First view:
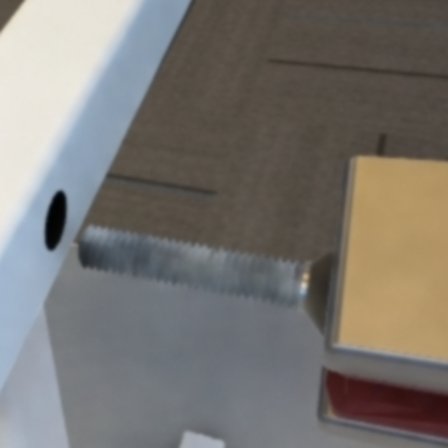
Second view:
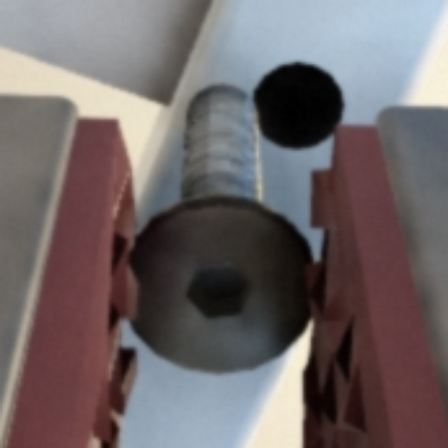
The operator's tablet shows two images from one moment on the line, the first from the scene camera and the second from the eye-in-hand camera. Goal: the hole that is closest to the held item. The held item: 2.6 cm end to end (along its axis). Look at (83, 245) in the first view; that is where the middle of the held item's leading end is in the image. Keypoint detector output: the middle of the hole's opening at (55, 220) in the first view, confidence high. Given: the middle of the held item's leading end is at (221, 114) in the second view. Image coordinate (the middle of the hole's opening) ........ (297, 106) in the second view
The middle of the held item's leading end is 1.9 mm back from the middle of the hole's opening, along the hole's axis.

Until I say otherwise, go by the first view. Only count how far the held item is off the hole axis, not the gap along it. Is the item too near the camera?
No
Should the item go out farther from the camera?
No
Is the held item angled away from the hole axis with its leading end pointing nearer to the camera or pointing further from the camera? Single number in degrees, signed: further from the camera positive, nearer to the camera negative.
1
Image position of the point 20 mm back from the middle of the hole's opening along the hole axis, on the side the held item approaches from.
(260, 256)
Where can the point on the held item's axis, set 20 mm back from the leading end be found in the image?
(281, 282)
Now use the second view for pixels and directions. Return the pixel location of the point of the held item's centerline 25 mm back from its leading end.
(219, 283)
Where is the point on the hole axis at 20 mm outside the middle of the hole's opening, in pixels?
(306, 232)
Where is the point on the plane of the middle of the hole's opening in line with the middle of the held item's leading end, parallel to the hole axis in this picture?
(222, 104)
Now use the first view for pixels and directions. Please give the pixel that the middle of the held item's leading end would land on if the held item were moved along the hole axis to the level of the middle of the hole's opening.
(66, 242)
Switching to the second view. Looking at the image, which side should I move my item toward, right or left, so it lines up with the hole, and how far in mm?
Right, 5.2 mm
